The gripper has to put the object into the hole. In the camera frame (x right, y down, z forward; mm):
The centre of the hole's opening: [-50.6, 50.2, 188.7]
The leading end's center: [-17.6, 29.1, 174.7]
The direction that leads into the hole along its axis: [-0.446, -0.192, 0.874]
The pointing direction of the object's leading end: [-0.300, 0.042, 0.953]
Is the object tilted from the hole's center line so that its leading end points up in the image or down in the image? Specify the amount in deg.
Down, 14 degrees
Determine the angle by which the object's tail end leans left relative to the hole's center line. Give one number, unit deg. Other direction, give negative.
8
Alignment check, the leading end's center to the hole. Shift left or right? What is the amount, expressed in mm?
Left, 25.4 mm
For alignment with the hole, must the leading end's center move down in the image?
Yes
